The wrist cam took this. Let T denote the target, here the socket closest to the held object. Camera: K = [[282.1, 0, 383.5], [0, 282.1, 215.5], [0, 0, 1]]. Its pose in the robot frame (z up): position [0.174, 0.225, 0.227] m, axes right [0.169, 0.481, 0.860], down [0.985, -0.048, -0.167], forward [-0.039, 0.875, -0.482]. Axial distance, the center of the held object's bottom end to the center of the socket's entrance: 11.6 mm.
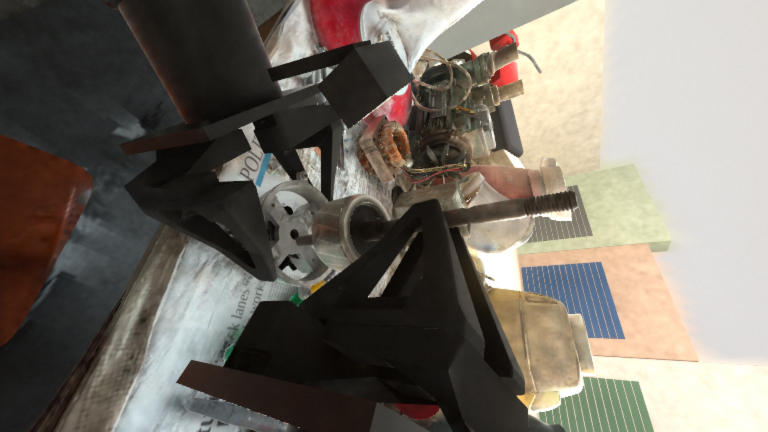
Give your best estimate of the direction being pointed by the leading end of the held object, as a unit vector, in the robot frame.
[-0.01, 0.14, -0.99]

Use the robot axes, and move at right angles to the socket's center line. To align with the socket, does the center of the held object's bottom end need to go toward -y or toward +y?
+y

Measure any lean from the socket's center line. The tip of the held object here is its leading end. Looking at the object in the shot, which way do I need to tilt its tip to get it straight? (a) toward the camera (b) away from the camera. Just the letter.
a

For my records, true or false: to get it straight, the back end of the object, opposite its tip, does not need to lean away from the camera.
False

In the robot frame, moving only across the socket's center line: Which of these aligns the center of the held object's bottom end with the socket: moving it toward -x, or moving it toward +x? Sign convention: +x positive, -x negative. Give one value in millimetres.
-6

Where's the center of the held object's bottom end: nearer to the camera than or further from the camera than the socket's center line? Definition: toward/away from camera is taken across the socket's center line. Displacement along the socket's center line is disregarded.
nearer
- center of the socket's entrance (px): (294, 234)
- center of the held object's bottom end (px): (300, 241)
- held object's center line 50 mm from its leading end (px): (348, 234)
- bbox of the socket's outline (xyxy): [290, 229, 298, 239]
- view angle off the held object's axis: 36°
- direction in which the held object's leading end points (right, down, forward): [-0.78, 0.15, 0.60]
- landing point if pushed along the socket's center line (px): (289, 243)
